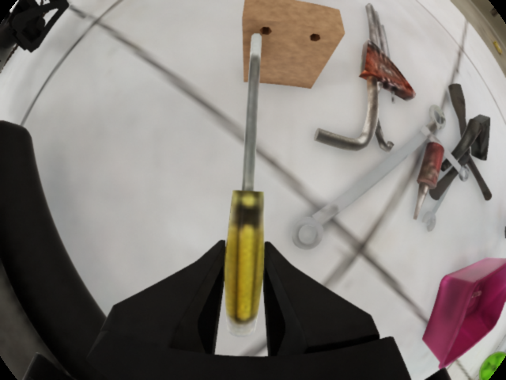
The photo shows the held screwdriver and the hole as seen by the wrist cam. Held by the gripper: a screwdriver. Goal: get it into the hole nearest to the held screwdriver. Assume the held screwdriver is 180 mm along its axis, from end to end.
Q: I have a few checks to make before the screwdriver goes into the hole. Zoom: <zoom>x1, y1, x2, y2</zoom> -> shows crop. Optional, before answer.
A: <zoom>200, 0, 300, 100</zoom>
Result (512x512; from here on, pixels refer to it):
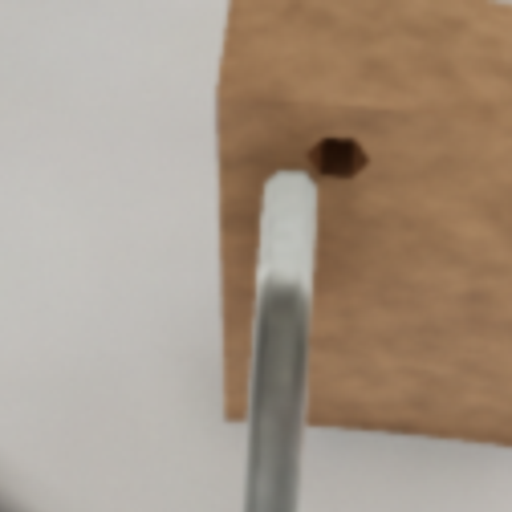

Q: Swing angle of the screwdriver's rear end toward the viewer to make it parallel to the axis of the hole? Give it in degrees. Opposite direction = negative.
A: -1

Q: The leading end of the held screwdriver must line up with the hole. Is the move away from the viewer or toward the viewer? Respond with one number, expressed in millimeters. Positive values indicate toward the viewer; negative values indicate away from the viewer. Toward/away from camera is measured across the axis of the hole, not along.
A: 3.7

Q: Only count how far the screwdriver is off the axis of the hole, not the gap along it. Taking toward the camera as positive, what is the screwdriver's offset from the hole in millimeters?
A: -3.7 mm

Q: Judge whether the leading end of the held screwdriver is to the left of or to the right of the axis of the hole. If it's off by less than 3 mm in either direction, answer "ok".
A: left

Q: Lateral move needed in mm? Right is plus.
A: 5.5 mm

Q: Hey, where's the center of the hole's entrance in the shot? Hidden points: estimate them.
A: [338, 158]

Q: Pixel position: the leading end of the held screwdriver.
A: [291, 185]

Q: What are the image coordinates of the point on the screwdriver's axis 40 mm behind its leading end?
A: [273, 445]

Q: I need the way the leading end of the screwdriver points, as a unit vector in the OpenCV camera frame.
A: [0.06, -1.00, 0.03]

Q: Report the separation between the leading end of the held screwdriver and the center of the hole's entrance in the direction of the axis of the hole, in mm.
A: 2.0 mm

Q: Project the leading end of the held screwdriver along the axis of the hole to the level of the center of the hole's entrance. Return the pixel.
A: [291, 174]

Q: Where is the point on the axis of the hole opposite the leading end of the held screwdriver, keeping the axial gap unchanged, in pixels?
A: [337, 169]
